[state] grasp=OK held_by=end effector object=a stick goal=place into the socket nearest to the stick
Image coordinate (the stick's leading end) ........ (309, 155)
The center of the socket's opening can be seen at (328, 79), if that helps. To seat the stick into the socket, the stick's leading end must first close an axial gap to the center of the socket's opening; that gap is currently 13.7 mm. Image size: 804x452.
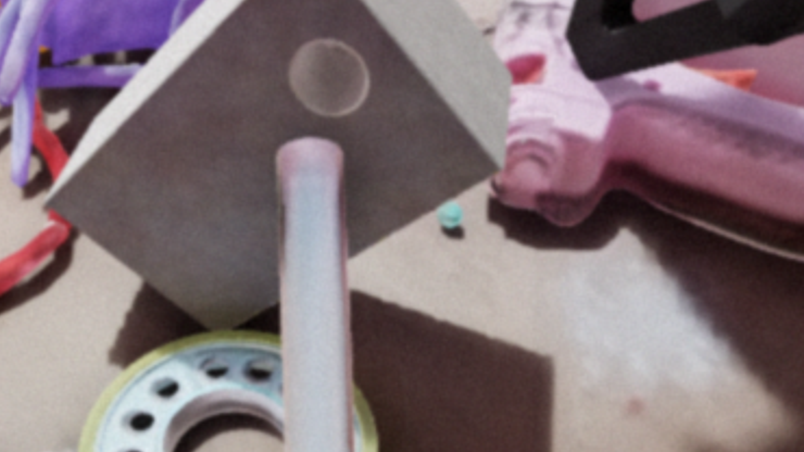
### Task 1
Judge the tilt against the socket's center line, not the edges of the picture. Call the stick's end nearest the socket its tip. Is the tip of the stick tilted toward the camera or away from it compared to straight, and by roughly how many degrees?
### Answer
Toward the camera, 22°
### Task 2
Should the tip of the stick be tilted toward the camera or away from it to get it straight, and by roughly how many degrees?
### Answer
Away from the camera, 22°
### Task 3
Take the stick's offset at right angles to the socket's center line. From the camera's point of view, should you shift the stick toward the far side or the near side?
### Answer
The near side
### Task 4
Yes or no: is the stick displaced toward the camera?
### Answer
No
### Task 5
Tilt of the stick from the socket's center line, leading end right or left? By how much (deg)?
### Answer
left, 19 deg
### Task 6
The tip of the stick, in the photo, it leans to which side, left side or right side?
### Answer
left
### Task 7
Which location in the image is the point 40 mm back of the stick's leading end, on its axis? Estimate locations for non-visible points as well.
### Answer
(318, 414)
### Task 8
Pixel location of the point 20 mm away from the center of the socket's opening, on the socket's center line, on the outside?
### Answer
(302, 156)
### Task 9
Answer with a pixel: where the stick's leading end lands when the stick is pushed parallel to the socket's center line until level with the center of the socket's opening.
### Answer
(326, 103)
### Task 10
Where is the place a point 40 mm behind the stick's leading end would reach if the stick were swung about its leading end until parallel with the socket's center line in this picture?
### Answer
(243, 354)
